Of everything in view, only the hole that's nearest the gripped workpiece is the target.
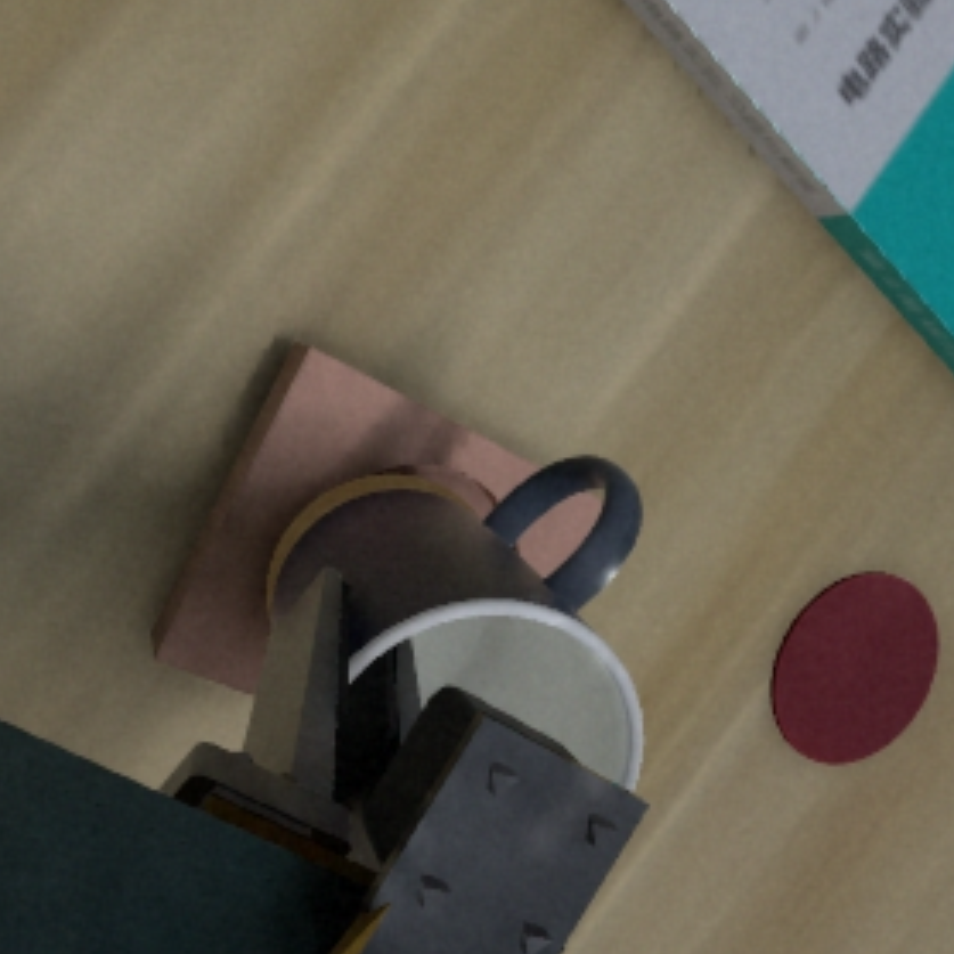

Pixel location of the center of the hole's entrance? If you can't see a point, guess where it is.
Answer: (413, 577)
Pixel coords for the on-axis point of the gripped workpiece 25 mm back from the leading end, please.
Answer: (401, 619)
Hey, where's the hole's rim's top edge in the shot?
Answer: (414, 463)
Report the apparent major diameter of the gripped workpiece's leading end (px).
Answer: 236
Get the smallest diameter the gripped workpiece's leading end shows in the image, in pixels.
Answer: 214
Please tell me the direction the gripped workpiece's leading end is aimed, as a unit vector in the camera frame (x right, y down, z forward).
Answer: [-0.17, -0.25, 0.95]
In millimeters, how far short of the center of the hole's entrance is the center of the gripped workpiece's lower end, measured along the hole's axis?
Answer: Unclear from this far: about 0 to 22 mm. A closer look would help.
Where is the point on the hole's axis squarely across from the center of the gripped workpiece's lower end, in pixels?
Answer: (420, 583)
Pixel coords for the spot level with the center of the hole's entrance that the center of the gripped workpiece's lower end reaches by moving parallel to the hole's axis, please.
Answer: (378, 581)
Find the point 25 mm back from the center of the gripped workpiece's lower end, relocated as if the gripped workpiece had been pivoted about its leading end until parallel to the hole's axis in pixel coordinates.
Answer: (409, 613)
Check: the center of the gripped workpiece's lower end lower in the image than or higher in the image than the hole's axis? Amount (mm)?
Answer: 0.1 mm lower
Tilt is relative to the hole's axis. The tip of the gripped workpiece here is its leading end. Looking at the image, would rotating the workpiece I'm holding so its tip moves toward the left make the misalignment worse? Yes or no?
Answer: No
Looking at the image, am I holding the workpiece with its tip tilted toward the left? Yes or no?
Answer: No
